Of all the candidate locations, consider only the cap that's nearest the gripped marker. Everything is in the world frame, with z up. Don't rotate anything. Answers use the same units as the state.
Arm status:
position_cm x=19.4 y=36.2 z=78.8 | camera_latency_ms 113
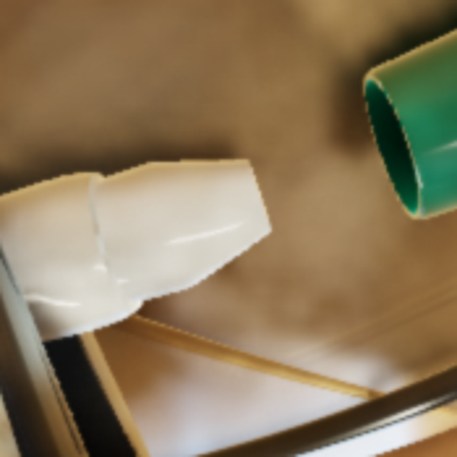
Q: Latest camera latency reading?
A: 113 ms
